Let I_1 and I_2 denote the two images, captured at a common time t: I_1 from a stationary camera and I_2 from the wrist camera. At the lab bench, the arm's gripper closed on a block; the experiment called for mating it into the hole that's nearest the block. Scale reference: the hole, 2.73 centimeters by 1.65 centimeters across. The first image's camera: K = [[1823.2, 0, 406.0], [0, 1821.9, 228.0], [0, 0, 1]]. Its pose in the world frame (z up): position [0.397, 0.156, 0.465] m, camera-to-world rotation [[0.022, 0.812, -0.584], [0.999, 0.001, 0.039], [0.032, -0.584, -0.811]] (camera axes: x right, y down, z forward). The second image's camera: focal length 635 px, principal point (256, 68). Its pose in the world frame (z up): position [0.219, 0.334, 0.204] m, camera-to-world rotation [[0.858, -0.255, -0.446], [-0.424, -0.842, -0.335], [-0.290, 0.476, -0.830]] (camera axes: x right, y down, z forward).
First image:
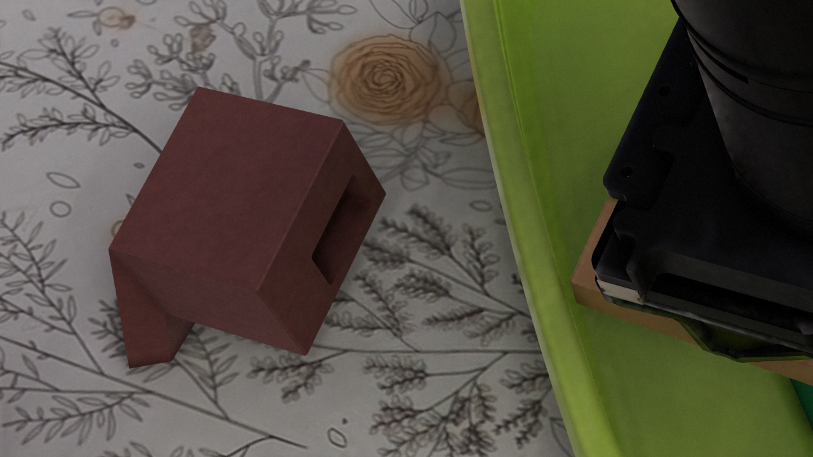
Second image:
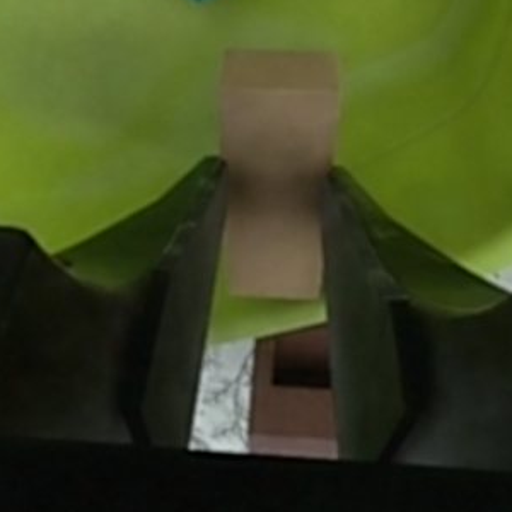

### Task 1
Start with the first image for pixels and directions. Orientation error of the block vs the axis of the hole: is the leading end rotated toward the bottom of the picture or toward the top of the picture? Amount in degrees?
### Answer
up, 4°
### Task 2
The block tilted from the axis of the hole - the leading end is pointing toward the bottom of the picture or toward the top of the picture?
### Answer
up
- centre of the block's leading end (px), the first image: (590, 250)
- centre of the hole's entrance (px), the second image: (308, 364)
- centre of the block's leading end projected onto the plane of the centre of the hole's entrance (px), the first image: (356, 191)
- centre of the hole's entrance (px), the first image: (341, 230)
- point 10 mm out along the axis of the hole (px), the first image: (373, 238)
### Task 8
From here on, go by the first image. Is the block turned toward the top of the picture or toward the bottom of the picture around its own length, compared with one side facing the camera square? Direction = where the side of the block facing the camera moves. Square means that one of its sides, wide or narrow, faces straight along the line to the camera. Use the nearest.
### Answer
up
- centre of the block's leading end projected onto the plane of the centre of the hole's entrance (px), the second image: (277, 368)
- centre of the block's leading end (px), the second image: (273, 275)
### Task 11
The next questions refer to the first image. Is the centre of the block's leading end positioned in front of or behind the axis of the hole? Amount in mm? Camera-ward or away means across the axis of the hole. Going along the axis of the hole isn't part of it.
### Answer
behind, 2 mm
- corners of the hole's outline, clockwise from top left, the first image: (353, 173), (371, 203), (330, 286), (310, 257)
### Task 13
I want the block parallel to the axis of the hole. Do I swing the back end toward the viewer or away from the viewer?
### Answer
toward
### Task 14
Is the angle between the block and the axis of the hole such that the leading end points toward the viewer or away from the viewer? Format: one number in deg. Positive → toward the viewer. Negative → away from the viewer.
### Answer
5
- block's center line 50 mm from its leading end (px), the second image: (277, 151)
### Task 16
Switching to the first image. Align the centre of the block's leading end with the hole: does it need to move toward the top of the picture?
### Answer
no
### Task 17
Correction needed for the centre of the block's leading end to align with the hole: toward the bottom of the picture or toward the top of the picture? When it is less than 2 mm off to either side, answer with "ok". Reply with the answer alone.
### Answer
down
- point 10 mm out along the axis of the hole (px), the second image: (308, 353)
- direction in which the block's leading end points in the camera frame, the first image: [-0.88, -0.31, 0.36]
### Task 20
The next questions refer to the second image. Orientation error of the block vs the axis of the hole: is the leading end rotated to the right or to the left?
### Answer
left
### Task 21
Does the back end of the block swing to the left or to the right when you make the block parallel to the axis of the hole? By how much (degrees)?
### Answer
left, 2°
